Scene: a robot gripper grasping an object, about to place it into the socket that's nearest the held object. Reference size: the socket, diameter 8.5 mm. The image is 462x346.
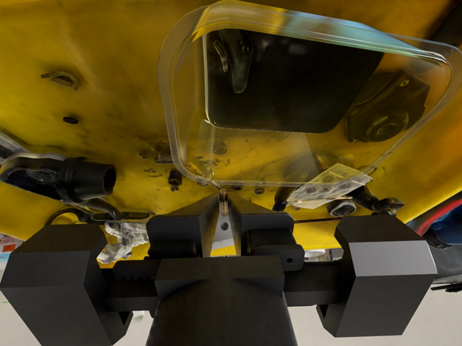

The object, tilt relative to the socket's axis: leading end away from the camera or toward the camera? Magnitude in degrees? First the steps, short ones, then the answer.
Leading end at (224, 213)
30 mm back along its center line: (223, 193)
If it were straight, that would be at (224, 198)
The difference has a component of 5.6 px away from the camera
At about 1.01 px/mm, that's 5.6 / 1.01 = 5.5 mm
Its rear end leans asin(5.5 / 30) = 11° that way, so its leading end points toward the camera
So: toward, 11°
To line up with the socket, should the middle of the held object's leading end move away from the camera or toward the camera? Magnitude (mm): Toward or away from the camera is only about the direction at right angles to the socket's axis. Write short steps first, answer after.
Leading end at (224, 213), socket at (224, 226)
Gap along the axis ≈ 12.9 mm
Pushed straight in, it lands at (224, 218)
Its miss has a component of 7.5 px away from the camera
Scale that way ≈ 0.93 px/mm
Offset = 7.5 / 0.93 = 8.1 mm
So: toward, 8.1 mm
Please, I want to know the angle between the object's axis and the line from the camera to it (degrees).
35°
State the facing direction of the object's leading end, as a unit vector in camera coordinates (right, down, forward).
[0.01, 0.72, 0.69]
